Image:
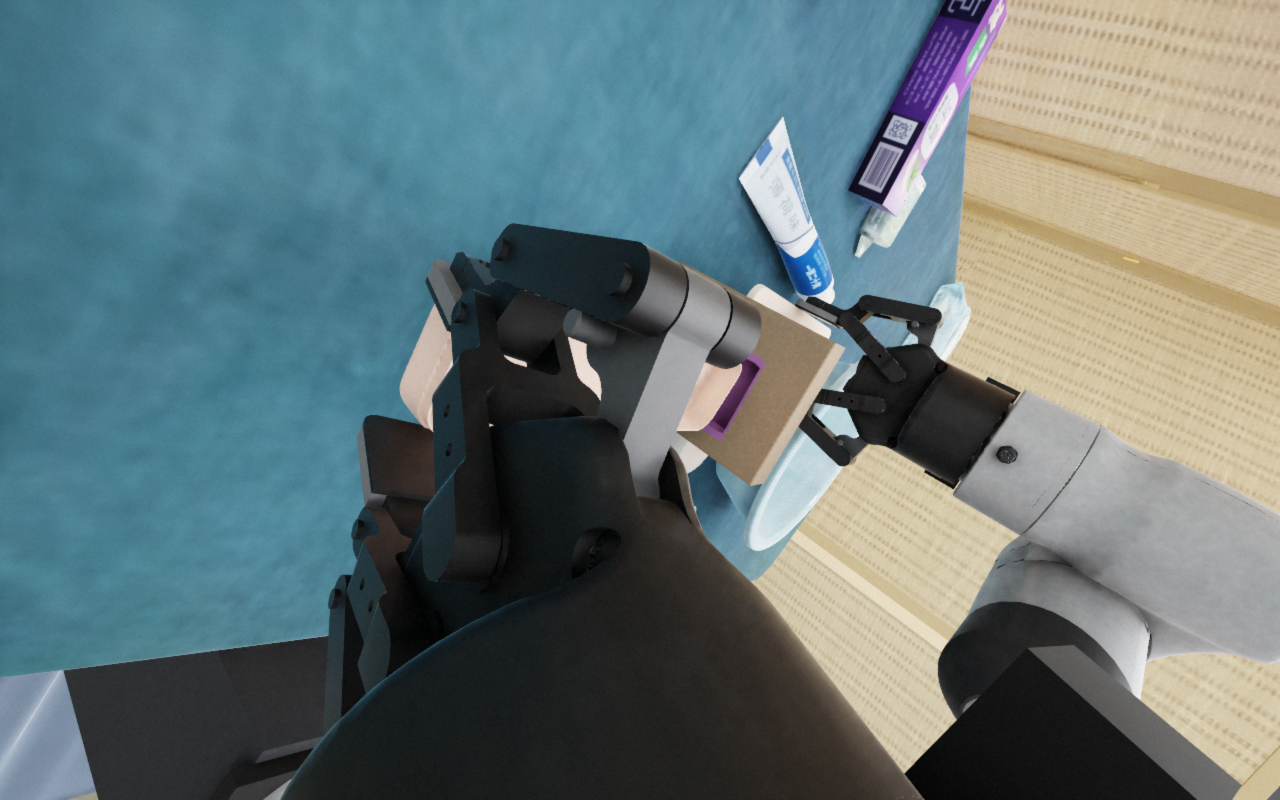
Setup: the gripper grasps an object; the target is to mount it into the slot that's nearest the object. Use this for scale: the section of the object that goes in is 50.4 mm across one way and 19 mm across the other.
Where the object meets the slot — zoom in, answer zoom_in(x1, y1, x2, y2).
zoom_in(560, 240, 820, 500)
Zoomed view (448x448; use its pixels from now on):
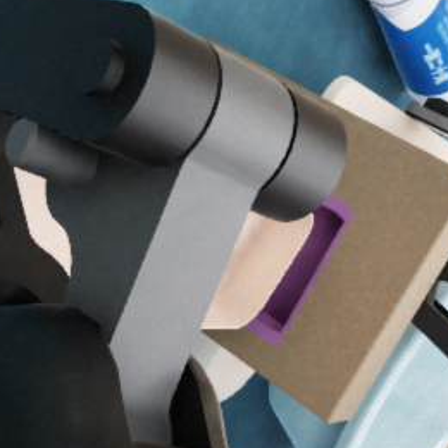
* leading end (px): (267,258)
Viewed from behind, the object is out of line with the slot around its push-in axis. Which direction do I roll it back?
Counterclockwise
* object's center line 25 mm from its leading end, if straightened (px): (234,252)
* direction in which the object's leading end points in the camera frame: [0.55, 0.04, 0.83]
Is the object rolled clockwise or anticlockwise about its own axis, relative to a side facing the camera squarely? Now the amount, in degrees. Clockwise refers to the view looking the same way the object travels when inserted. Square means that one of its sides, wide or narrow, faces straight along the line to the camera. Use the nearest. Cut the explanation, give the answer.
27.6 deg clockwise
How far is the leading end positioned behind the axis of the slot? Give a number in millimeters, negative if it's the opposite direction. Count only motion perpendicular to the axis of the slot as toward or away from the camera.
-5.4
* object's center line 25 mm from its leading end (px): (233,254)
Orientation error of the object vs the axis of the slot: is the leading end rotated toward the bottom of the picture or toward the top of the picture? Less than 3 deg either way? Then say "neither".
neither
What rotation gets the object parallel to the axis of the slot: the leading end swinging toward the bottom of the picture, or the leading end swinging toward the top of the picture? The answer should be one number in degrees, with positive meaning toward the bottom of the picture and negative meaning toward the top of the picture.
1.3
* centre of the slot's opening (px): (291,264)
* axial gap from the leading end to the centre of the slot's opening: 32.1 mm
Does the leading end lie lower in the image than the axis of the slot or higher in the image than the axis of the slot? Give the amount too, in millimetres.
0.9 mm higher
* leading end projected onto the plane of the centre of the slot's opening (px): (304,264)
